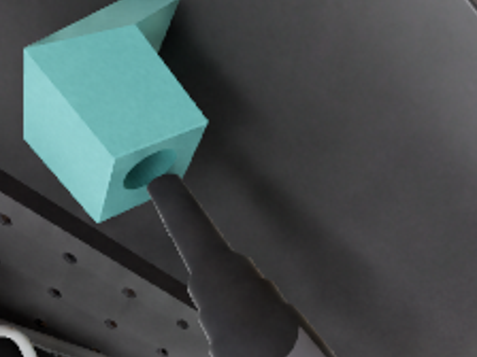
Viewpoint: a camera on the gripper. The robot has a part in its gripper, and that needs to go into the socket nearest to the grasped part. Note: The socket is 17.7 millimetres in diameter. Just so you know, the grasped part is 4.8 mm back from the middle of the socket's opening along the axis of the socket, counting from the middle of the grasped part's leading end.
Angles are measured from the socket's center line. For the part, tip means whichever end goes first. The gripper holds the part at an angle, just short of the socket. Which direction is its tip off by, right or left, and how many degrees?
Right, 8 degrees
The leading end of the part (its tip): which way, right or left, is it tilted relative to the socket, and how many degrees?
Right, 8°
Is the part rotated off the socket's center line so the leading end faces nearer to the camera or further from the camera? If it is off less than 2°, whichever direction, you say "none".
Further
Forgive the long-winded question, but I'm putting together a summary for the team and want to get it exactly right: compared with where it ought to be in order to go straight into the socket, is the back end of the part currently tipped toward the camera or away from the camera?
Toward
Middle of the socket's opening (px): [150, 169]
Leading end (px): [164, 184]
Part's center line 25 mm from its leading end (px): [211, 261]
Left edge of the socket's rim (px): [124, 188]
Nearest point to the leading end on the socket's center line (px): [162, 184]
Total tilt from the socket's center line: 13°
